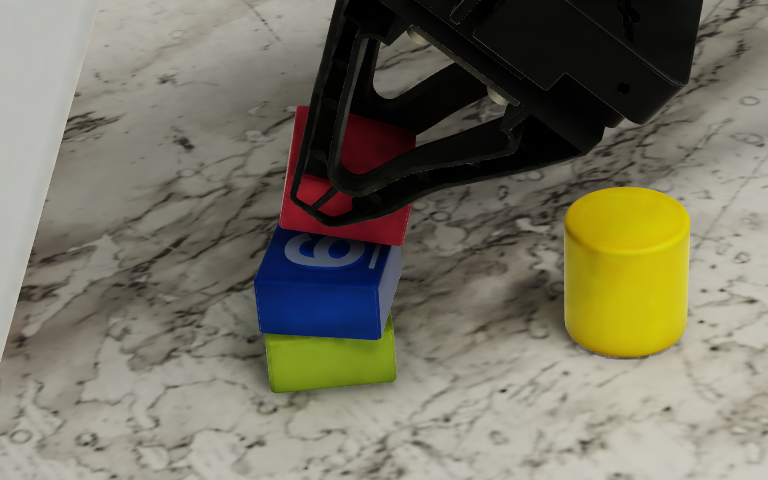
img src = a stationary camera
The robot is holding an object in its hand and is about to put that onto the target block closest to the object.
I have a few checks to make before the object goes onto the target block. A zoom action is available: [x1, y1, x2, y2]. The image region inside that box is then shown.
[200, 60, 480, 340]
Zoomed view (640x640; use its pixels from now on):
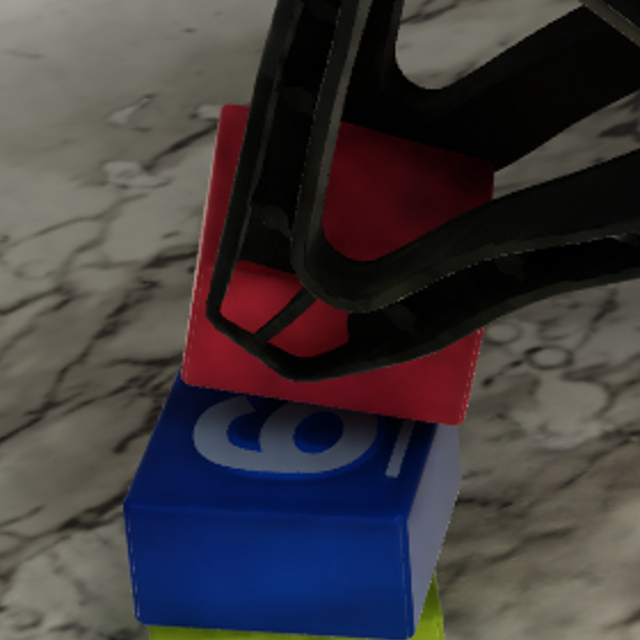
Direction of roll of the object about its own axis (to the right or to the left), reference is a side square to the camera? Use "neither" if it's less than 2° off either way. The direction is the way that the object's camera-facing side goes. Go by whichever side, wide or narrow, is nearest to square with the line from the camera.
right
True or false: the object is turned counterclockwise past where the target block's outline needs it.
True
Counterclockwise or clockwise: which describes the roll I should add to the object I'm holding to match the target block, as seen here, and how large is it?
Clockwise, 8.1°.
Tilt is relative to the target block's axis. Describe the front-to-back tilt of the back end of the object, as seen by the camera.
Leaning toward the camera
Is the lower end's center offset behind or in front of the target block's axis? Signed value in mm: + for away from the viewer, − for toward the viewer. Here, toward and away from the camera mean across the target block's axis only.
13
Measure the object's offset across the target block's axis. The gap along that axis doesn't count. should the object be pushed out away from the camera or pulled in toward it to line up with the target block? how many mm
pulled in toward the camera, 13 mm
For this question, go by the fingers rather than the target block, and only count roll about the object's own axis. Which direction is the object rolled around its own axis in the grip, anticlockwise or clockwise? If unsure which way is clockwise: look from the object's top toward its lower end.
anticlockwise
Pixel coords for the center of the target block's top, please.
(291,430)
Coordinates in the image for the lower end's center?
(329,320)
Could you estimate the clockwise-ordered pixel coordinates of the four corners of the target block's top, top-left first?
(183,346), (457,360), (406,520), (117,504)
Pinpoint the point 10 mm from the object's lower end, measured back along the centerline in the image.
(344,244)
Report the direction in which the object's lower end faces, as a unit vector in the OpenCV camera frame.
[-0.16, 0.78, 0.61]
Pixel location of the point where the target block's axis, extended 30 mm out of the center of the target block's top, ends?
(269,177)
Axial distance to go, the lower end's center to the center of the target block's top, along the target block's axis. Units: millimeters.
5 mm
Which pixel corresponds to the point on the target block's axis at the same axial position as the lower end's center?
(287,388)
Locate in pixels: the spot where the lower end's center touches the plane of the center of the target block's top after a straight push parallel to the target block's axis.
(333,362)
